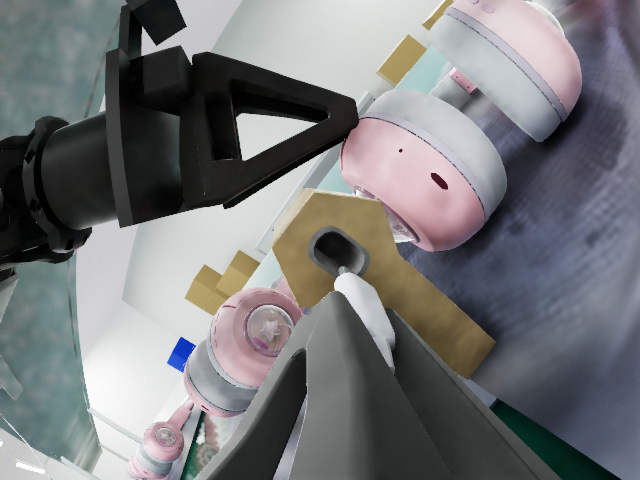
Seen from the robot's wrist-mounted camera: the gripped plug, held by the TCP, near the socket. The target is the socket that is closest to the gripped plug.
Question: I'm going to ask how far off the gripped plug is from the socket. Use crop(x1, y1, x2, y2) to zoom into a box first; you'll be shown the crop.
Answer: crop(260, 160, 440, 340)
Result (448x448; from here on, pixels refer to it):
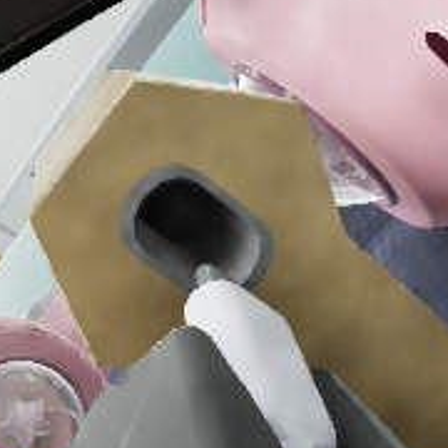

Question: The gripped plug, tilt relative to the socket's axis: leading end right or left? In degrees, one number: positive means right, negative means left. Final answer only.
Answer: 3

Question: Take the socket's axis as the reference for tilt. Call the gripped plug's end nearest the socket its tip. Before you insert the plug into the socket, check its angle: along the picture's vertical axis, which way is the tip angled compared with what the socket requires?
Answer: Up

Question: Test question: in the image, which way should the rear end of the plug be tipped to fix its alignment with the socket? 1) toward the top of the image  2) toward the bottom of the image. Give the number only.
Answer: 1

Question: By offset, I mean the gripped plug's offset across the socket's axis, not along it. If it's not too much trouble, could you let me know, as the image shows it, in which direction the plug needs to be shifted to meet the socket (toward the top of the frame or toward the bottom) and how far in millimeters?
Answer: Toward the top of the frame, 5 mm

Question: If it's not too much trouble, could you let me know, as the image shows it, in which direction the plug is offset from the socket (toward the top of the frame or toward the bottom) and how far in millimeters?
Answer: Toward the bottom of the frame, 5 mm

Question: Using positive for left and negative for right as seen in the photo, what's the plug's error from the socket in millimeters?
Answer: -3 mm

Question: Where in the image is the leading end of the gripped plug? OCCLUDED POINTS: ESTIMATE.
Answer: (226, 288)

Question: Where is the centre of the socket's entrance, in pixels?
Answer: (198, 237)

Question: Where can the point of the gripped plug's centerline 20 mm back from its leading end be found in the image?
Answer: (266, 405)

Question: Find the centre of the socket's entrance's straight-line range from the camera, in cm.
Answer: 7.9 cm

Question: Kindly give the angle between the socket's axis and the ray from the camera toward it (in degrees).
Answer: 18 deg

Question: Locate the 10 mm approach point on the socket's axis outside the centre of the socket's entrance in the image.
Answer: (217, 263)

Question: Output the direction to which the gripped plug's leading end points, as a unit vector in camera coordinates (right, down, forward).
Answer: [-0.08, -0.39, 0.92]

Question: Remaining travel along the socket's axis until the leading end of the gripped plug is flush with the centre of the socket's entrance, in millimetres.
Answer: 3 mm

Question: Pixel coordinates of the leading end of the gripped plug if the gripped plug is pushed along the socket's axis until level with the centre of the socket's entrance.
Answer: (220, 280)

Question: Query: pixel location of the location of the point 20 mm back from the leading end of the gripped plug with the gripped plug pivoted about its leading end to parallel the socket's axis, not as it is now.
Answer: (280, 365)

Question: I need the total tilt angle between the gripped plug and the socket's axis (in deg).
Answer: 11 deg
